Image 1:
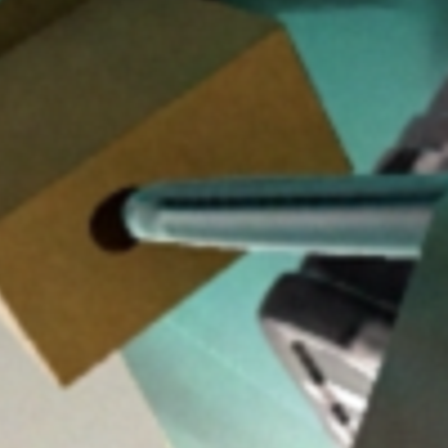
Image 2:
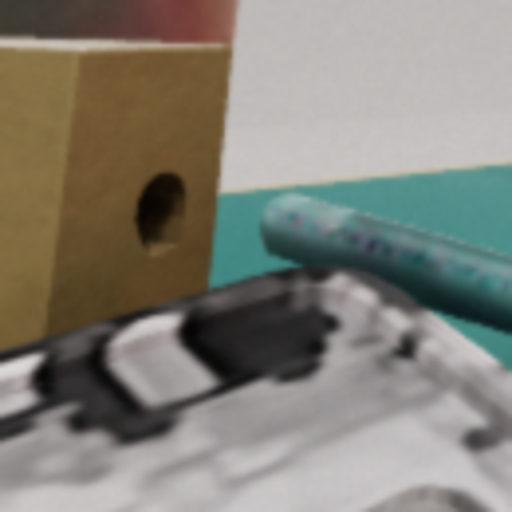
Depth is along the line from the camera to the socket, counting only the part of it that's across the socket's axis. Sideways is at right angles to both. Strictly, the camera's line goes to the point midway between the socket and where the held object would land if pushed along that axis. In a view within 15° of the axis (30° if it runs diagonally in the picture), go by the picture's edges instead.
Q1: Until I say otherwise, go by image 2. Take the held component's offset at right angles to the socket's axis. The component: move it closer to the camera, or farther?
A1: Closer
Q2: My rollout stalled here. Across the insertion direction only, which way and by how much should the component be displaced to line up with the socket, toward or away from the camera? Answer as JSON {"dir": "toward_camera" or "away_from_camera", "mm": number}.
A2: {"dir": "toward_camera", "mm": 4.8}
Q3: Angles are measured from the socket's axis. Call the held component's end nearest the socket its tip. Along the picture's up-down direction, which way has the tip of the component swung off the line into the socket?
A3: Upward
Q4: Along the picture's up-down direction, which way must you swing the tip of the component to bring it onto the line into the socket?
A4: Downward
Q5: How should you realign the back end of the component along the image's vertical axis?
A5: Tilt it up
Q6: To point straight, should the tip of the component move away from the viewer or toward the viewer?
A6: away
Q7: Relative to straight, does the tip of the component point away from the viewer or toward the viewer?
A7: toward
